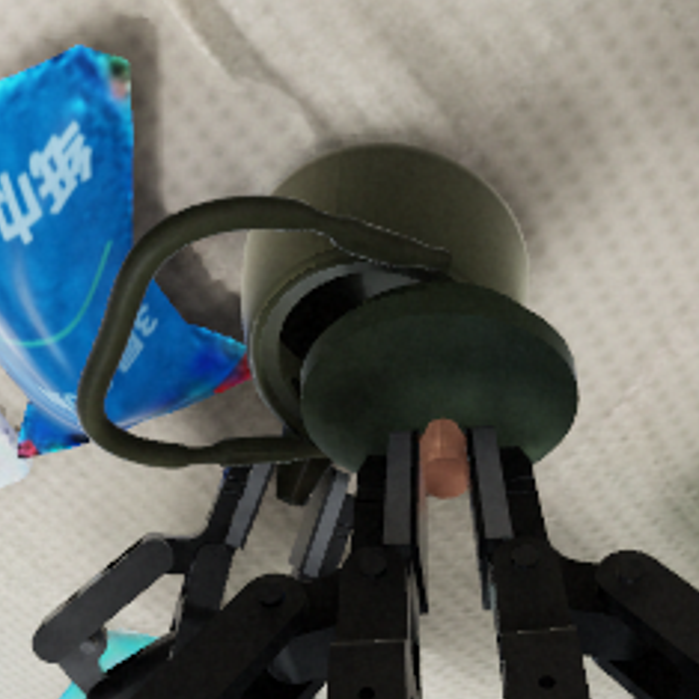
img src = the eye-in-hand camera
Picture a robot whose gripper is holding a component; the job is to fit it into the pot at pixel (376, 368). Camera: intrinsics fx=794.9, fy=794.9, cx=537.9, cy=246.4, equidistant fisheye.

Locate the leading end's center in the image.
(438, 366)
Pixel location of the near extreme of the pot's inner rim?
(378, 261)
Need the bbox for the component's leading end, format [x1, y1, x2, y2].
[324, 281, 550, 435]
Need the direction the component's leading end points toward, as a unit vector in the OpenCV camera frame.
[-0.12, -0.63, 0.77]
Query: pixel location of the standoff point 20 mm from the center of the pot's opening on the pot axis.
(372, 411)
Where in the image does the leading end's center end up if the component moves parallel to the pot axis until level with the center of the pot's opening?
(436, 310)
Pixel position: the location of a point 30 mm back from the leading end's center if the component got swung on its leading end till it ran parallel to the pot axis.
(440, 445)
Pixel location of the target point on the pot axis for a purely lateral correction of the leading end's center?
(371, 428)
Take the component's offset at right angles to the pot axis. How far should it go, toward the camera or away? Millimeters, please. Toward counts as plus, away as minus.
-20.7 mm
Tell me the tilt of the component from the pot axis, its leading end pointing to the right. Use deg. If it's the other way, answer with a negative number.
-2
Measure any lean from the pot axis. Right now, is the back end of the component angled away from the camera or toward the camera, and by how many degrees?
Away from the camera, 13 degrees
